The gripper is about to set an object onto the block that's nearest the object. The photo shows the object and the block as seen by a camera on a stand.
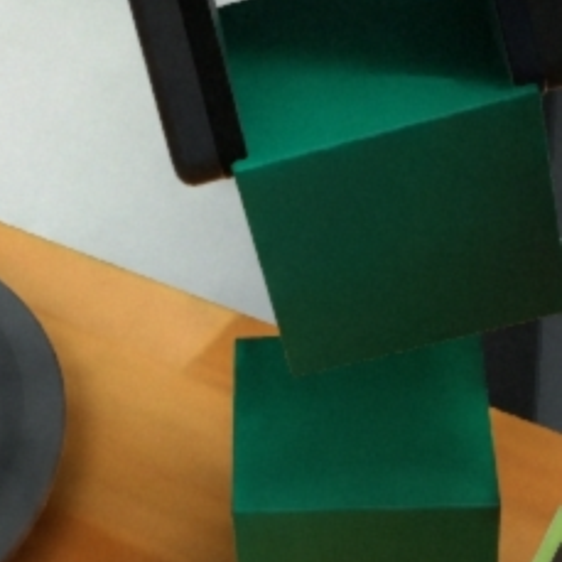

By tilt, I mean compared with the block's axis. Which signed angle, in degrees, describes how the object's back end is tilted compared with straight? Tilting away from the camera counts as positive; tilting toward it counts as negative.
-2°
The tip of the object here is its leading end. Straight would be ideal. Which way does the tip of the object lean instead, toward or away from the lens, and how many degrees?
Away from the lens, 2°
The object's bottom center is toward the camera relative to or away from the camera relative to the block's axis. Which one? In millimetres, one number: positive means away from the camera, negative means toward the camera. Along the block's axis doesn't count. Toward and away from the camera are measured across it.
7
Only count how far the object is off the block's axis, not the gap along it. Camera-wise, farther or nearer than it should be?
Farther
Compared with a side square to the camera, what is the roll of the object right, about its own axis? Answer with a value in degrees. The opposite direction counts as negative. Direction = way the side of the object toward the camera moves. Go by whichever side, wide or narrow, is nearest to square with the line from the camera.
3
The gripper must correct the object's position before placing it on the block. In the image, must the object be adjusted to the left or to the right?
To the left
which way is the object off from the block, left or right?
right
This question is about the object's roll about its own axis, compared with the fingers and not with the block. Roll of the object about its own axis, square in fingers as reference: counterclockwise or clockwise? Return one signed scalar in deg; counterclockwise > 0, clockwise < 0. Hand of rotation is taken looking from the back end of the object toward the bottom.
0
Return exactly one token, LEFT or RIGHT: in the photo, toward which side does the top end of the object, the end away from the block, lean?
LEFT
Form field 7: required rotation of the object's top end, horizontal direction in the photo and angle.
Right, 9°
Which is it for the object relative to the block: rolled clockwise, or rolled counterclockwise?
counterclockwise
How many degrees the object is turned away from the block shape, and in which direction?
7° counterclockwise
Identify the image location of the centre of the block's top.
[359, 415]
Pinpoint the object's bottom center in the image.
[403, 258]
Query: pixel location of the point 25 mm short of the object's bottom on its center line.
[365, 81]
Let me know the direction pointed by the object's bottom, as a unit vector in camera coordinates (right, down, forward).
[0.33, 0.68, 0.66]
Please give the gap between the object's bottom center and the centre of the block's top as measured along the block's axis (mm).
18 mm
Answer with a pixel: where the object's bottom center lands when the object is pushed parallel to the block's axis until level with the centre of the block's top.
[403, 376]
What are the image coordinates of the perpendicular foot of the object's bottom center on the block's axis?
[356, 298]
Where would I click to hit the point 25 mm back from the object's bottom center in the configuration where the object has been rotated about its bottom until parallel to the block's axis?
[403, 72]
